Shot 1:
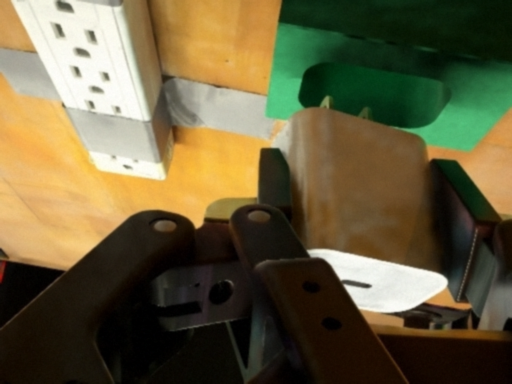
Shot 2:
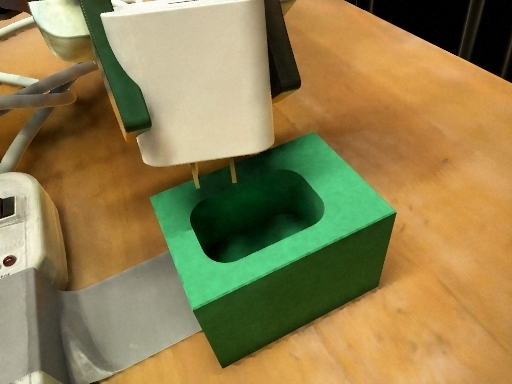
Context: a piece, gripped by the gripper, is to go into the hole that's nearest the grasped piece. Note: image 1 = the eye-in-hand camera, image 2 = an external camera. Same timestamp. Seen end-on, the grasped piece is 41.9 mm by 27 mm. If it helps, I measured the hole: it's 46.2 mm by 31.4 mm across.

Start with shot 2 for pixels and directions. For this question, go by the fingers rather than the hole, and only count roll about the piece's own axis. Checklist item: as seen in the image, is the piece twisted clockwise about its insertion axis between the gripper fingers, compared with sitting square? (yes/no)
Yes
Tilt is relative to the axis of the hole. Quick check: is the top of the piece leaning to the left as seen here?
No.
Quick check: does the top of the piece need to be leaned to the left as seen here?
Yes.
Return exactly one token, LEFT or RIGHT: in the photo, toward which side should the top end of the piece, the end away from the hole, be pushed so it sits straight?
LEFT
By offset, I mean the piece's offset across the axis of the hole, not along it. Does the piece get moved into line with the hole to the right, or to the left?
right
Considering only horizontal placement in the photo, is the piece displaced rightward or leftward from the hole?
It's displaced leftward.
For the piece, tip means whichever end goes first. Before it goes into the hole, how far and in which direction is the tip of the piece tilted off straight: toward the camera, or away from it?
13° toward the camera
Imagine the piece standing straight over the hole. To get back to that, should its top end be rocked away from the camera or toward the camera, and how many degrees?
Toward the camera, 13 degrees.
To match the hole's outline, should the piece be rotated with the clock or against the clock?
against
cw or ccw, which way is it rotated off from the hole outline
cw
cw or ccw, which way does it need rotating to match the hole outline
ccw
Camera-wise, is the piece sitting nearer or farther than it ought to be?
farther
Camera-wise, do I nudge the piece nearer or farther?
nearer
